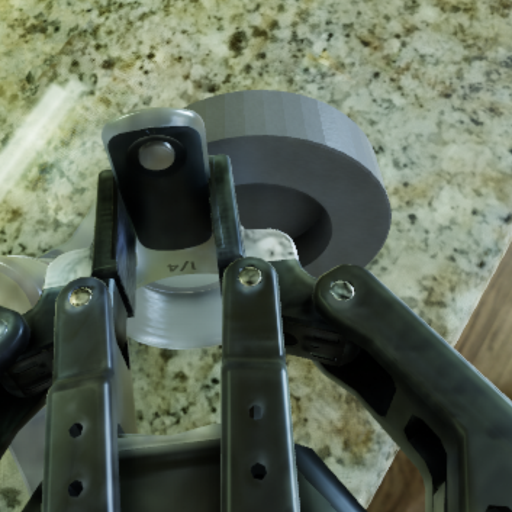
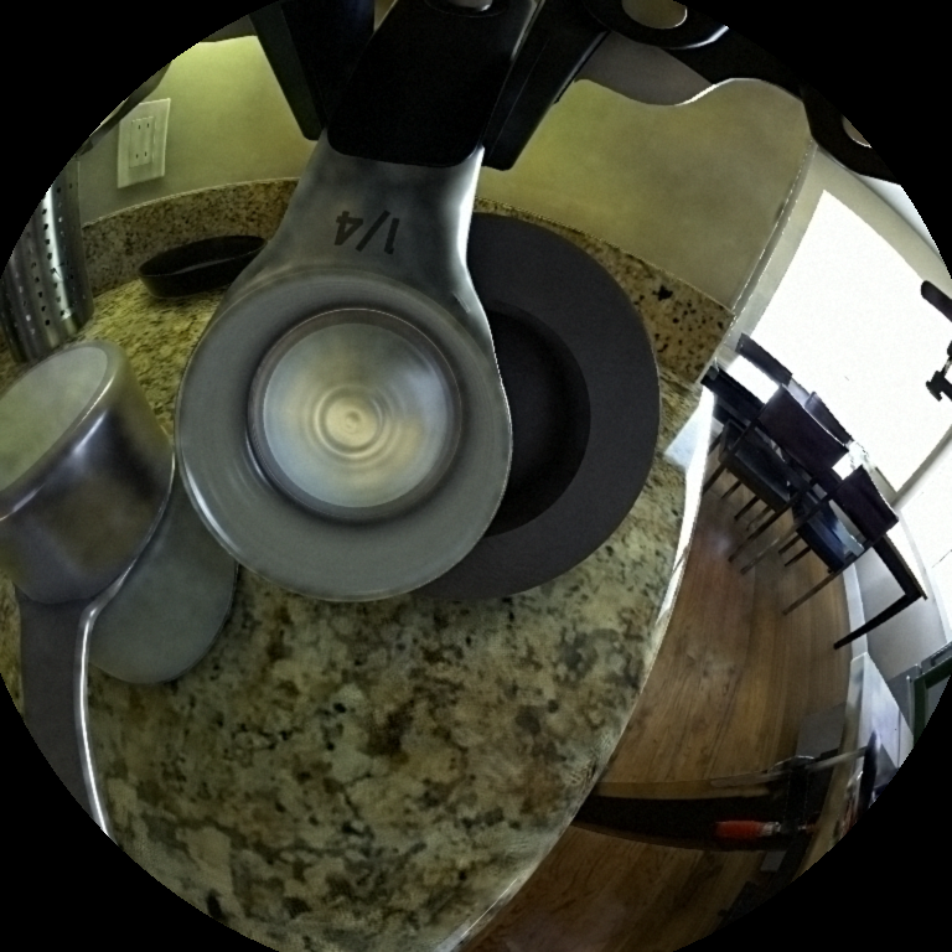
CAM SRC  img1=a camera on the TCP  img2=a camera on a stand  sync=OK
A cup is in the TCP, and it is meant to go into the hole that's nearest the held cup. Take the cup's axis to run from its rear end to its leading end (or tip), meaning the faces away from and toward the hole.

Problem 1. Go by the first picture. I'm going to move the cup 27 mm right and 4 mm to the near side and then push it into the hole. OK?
No. Tilt the cup's rear end 6° left and 2° to the near side, pivoting on its leading end. Then make that move, and slide it straight in.
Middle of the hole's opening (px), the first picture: [254, 236]
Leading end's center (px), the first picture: [189, 258]
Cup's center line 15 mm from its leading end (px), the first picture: [191, 290]
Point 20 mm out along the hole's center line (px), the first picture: [256, 277]
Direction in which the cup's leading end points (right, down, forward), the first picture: [-0.06, -0.74, 0.67]
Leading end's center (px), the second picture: [352, 420]
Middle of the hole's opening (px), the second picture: [470, 425]
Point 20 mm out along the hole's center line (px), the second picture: [476, 446]
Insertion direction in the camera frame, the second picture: [-0.08, -0.33, 0.94]
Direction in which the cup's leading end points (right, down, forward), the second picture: [-0.16, -0.39, 0.91]
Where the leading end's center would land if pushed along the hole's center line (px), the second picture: [360, 414]
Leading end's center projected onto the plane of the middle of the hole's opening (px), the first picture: [189, 242]
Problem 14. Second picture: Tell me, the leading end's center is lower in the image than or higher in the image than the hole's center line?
Higher
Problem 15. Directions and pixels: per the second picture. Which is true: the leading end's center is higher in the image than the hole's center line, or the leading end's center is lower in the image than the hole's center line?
Higher
